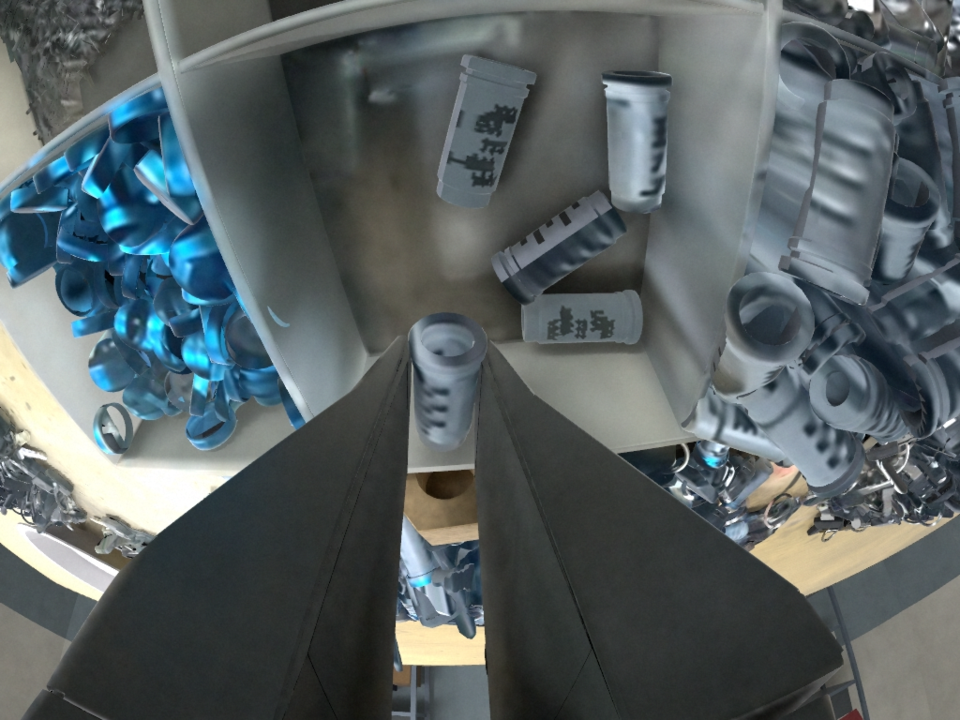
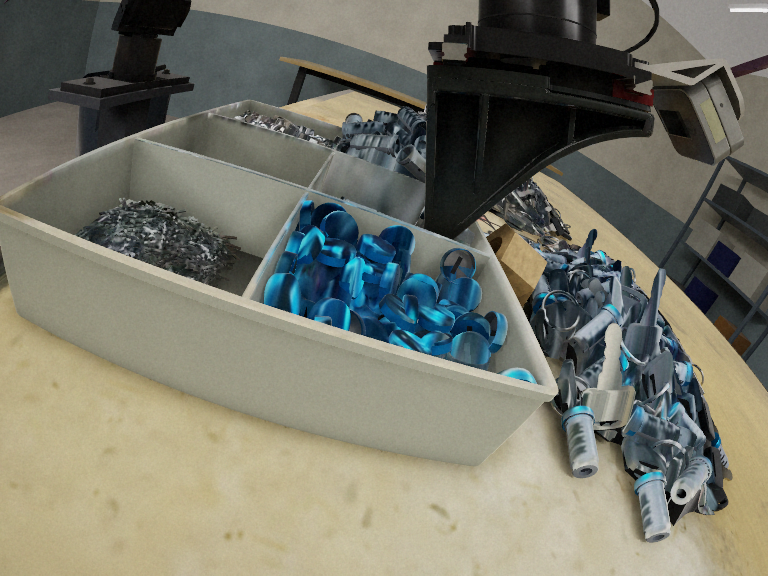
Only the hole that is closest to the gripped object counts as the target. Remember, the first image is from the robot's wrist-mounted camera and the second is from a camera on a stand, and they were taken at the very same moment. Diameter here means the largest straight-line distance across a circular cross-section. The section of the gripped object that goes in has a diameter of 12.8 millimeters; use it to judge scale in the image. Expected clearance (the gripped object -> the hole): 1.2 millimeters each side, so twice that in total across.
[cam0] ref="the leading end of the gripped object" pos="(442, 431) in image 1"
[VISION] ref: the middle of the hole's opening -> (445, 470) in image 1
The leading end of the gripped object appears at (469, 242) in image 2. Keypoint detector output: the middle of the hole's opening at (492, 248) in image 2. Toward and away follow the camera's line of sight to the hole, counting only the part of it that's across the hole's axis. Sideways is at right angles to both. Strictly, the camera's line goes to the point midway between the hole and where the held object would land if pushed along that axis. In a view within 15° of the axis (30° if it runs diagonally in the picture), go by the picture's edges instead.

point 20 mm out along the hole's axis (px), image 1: (435, 441)
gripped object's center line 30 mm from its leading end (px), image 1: (447, 336)
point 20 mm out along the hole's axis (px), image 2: (465, 225)
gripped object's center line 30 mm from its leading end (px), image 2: (419, 215)
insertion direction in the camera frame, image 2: [0.80, 0.54, 0.27]
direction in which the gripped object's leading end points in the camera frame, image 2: [0.89, 0.46, 0.05]
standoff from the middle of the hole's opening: 11.3 mm
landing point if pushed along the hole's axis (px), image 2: (484, 255)
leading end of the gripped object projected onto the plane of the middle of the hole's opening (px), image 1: (447, 448)
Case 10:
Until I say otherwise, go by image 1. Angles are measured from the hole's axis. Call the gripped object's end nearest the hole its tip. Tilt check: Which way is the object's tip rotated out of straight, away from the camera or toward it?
The tip is rotated 10° toward the camera.
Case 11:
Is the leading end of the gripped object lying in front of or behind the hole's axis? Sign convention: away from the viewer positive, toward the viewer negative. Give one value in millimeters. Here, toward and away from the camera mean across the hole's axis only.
5.4
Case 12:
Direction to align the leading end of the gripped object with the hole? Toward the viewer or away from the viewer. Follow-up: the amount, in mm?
toward, 5.4 mm
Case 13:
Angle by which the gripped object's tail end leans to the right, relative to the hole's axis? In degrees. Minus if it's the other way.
11
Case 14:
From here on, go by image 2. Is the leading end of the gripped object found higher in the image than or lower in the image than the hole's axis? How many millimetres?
lower, 5.6 mm
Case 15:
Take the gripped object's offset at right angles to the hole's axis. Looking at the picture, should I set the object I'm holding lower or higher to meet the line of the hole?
higher
